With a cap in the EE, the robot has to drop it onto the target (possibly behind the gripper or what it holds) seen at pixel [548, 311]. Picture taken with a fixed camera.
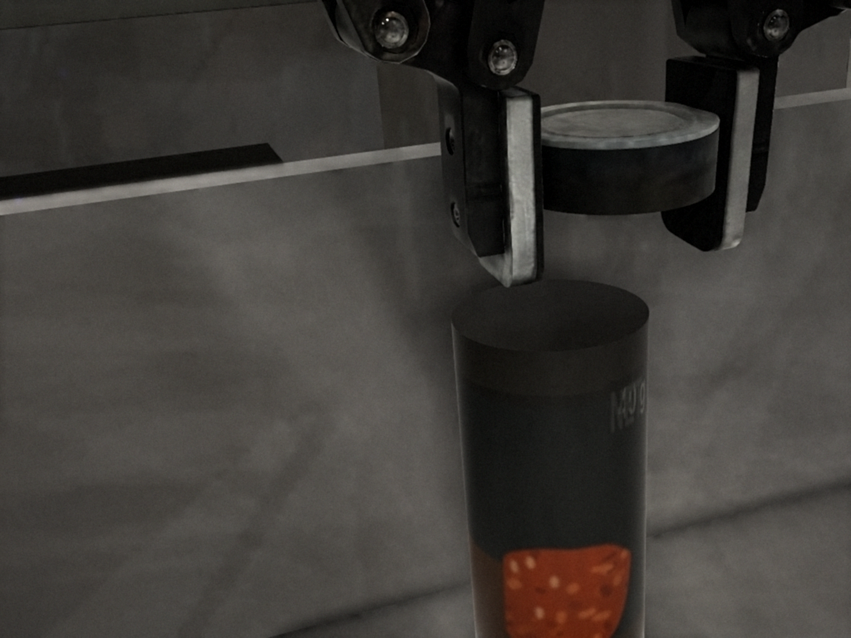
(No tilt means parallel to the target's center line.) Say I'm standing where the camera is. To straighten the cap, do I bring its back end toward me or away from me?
Away

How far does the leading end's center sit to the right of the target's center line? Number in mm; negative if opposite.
12.3

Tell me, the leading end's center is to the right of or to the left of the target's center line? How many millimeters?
12.3 mm right

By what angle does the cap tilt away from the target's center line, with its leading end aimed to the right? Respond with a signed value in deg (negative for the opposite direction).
-1

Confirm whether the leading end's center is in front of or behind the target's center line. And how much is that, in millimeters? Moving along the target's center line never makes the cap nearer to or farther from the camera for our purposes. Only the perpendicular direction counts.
7.1 mm behind

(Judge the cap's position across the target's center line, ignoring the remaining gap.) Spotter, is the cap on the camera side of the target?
No
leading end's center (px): (608, 184)
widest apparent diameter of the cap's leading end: 207 px
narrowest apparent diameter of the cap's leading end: 55 px
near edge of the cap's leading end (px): (612, 215)
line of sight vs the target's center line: 69°
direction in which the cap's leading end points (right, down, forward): [0.06, 0.91, 0.41]
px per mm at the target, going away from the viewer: 1.8
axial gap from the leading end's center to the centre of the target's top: 24.2 mm
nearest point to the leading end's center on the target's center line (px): (545, 195)
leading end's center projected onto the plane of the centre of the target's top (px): (608, 298)
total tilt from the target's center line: 3°
